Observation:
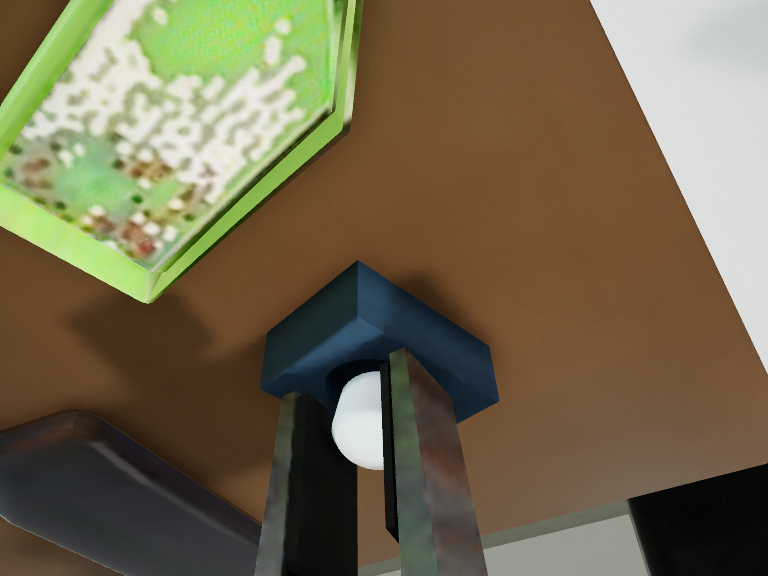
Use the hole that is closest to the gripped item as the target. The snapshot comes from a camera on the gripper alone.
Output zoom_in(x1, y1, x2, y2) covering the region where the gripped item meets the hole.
zoom_in(310, 290, 510, 490)
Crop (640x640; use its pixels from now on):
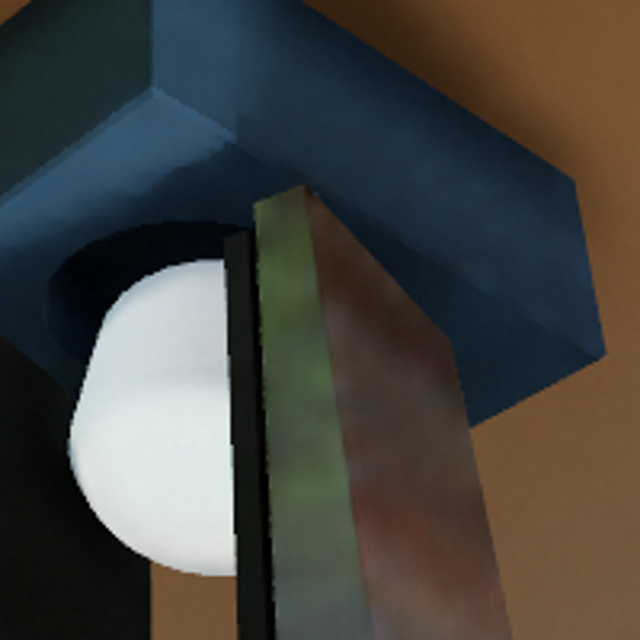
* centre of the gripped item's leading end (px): (230, 369)
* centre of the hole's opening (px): (186, 308)
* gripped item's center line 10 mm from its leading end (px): (213, 456)
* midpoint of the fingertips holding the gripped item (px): (184, 351)
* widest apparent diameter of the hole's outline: 287 px
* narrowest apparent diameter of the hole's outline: 166 px
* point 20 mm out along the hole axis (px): (188, 528)
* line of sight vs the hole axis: 55°
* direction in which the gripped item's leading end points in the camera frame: [0.13, -0.50, 0.86]
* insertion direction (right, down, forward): [-0.03, -0.72, 0.69]
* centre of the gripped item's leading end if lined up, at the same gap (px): (187, 372)
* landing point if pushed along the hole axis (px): (228, 305)
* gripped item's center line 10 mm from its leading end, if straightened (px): (233, 480)

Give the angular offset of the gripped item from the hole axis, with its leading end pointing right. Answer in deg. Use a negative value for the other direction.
9

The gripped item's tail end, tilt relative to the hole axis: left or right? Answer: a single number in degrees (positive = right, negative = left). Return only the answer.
-9

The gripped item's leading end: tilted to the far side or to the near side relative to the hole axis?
far side
